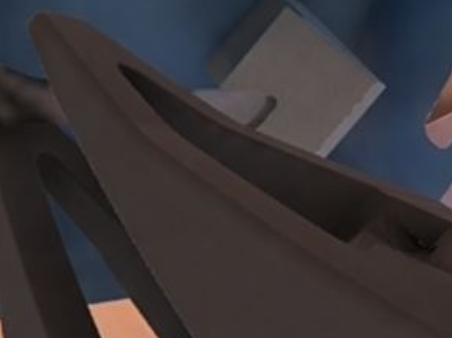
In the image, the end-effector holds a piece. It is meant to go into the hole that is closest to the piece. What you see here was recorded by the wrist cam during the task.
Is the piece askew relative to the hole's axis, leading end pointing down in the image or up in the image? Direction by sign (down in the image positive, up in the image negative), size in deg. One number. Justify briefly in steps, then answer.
Leading end at [255, 109]
50 mm back along its center line: [194, 108]
If it were straight, that would be at [197, 105]
The difference has a component of 2.4 px down in the image
At about 3.89 px/mm, that's 2.4 / 3.89 = 0.6 mm
Its back end leans asin(0.6 / 50) = 1° that way, so its leading end points up in the image
So: -1
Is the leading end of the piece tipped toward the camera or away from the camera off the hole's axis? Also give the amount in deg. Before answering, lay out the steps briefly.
If it were straight, the piece would be seen about 17° from end-on
It's seen about 18° from end-on
Its back end leans 18 - 17 = 1° away from the camera, so its leading end points toward the camera
So: toward, 1 degree
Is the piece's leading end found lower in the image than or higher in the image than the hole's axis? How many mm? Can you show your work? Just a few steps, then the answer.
Leading end at [255, 109], hole at [261, 112]
Gap along the axis ≈ 33.9 mm
Pushed straight in, it lands at [281, 110]
Its miss has a component of 3.0 px up in the image
Scale that way ≈ 2.54 px/mm
Offset = 3.0 / 2.54 = 1.2 mm
So: higher, 1.2 mm
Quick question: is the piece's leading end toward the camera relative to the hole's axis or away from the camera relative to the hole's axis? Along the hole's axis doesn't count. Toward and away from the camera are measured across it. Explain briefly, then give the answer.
Leading end at [255, 109], hole at [261, 112]
Gap along the axis ≈ 33.9 mm
Pushed straight in, it lands at [281, 110]
Its miss has a component of 20.3 px toward the camera
Scale that way ≈ 2.46 px/mm
Offset = 20.3 / 2.46 = 8.3 mm
So: toward
